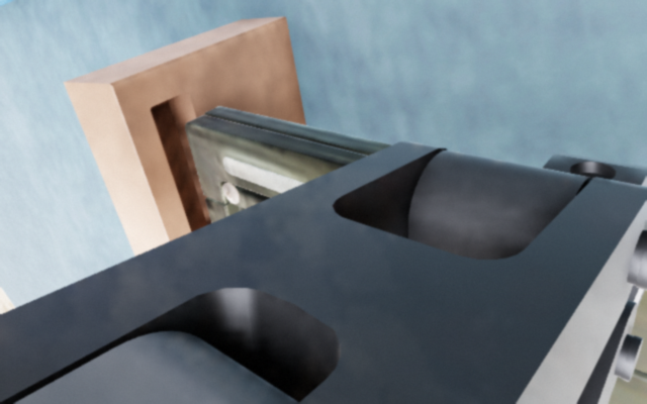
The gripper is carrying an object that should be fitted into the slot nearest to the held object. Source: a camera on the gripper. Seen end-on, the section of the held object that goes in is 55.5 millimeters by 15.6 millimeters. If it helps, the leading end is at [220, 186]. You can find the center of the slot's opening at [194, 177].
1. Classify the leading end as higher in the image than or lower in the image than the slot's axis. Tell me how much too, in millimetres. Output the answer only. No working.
1.6 mm lower

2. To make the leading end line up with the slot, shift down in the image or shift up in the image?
Up

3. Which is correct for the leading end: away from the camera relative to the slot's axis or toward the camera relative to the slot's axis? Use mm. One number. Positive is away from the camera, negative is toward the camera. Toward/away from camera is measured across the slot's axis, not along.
7.8

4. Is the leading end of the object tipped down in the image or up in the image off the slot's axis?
Up

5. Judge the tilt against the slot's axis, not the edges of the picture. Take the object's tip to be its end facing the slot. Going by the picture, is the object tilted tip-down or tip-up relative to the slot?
tip-up

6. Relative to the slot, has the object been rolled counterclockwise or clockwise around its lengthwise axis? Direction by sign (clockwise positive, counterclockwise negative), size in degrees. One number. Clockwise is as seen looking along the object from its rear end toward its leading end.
-1

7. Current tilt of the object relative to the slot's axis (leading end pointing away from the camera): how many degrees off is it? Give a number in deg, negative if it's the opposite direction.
4

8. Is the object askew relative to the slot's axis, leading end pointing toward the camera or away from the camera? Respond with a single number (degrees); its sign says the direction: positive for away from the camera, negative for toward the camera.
4
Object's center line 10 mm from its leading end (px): [239, 193]
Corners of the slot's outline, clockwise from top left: [149, 108], [188, 90], [230, 233], [200, 256]
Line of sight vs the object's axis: 42°
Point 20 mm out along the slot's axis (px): [237, 184]
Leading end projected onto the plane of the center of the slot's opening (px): [210, 184]
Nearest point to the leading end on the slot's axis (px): [205, 179]
